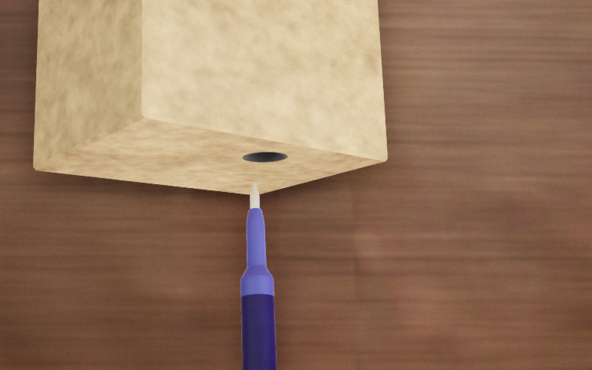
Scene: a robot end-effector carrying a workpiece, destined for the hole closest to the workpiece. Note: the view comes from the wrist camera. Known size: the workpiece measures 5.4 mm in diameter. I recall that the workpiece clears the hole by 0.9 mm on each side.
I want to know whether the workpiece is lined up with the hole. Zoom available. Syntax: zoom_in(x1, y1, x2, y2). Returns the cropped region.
zoom_in(50, 80, 340, 370)
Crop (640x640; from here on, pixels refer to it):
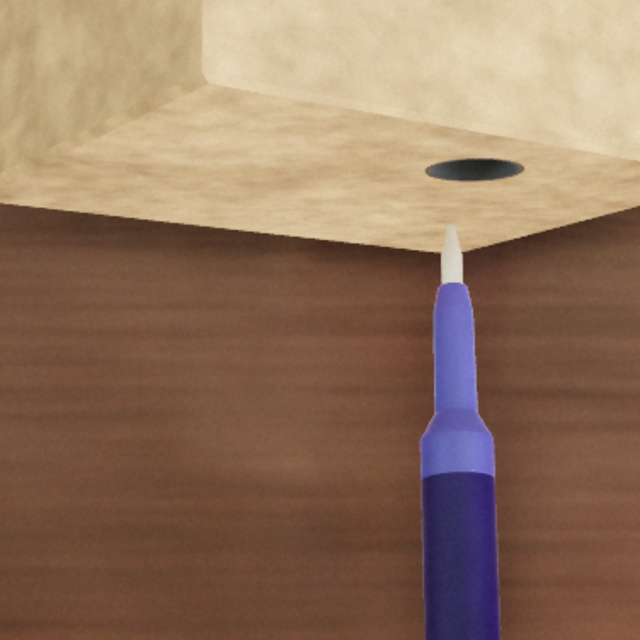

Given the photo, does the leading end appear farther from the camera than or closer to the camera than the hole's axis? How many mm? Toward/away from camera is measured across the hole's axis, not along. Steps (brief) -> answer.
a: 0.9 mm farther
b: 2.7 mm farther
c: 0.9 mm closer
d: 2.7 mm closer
Leading end at (450, 226), hole at (474, 170)
Gap along the axis ≈ 5.0 mm
Pushed straight in, it lands at (449, 162)
Its miss has a component of 8.1 px closer to the camera
Scale that way ≈ 3.0 px/mm
Offset = 8.1 / 3.0 = 2.7 mm
So: d

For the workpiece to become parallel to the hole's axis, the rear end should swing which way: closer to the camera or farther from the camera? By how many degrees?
farther, 11°

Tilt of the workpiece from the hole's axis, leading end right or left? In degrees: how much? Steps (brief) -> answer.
Leading end at (450, 226)
20 mm back along its center line: (457, 480)
If it were straight, that would be at (457, 487)
The difference has a component of 0.7 px right
At about 13.57 px/mm, that's 0.7 / 13.57 = 0.1 mm
Its rear end leans asin(0.1 / 20) = 0° that way
So: 0°
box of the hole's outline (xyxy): [429, 159, 519, 180]
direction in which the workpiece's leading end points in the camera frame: [-0.05, -0.93, 0.38]
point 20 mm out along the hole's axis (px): (482, 421)
